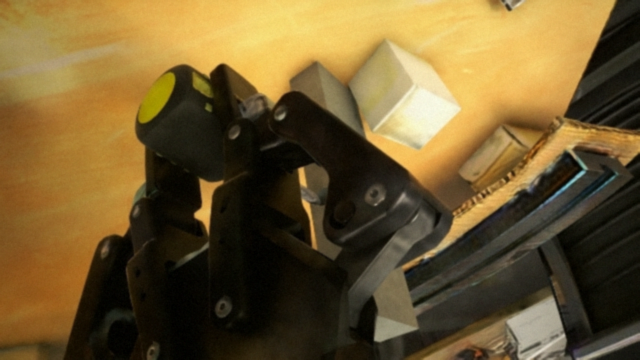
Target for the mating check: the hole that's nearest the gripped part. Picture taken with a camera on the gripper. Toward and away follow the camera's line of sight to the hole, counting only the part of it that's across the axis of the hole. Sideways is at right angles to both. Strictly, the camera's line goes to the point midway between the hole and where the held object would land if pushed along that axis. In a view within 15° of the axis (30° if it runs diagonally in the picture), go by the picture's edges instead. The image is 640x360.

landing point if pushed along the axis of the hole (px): [322, 204]
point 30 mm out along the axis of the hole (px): [285, 174]
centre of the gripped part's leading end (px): [319, 203]
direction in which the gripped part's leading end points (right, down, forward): [0.61, 0.43, 0.66]
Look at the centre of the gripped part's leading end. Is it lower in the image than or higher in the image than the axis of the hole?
lower
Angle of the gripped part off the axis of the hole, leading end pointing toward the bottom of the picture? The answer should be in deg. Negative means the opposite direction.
2.5
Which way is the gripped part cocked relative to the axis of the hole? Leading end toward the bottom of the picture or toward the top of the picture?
down
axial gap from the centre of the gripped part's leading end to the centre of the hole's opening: 2.6 mm
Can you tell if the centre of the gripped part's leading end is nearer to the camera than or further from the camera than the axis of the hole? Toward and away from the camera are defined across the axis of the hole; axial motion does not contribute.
nearer
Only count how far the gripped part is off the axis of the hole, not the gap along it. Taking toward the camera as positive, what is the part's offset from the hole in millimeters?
2.6 mm
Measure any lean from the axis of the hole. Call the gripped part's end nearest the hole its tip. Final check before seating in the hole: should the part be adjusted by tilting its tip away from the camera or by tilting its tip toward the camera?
It should be adjusted by tilting its tip 3.3° away from the camera.
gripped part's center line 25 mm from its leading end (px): [287, 182]
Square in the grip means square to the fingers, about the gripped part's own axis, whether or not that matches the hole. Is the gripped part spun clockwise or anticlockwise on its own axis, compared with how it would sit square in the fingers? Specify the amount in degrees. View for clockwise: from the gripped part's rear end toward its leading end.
Unclear from this view: probably between 31.0 degrees clockwise and 2.0 degrees clockwise. I'd look again from closer, or from another side.
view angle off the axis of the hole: 43.5 degrees
